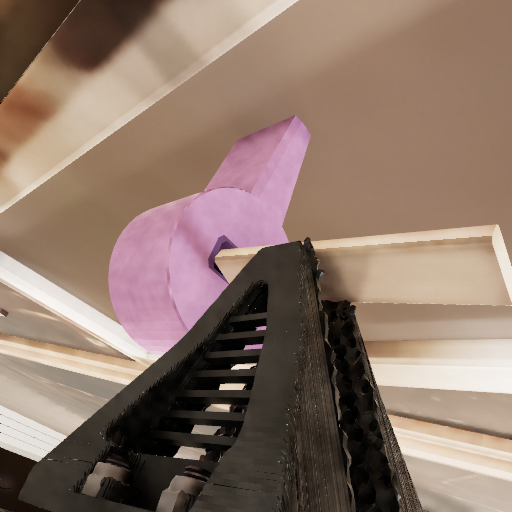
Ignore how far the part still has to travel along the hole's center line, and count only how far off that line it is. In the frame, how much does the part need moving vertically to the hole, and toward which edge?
0.7 mm, toward the top edge
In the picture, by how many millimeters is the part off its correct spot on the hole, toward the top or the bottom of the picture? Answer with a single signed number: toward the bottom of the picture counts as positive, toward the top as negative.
+0.7 mm
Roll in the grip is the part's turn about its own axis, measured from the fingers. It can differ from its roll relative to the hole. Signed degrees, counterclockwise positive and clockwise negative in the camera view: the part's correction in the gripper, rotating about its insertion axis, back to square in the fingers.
16°
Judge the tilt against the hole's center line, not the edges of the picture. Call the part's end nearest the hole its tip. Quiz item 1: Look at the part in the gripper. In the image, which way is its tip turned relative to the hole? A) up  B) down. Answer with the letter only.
A
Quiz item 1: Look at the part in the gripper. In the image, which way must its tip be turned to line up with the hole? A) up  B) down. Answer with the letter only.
B
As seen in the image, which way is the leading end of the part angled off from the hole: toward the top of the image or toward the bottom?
top
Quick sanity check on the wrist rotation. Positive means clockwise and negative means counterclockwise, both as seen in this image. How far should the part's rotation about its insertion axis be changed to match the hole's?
-15°
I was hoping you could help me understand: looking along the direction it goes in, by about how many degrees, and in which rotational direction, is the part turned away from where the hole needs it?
15° clockwise
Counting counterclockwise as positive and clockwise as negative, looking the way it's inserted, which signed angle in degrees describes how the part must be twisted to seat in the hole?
15°
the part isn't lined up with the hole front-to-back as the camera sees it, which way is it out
forward, toward the camera
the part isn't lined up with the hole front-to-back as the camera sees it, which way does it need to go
back, away from the camera
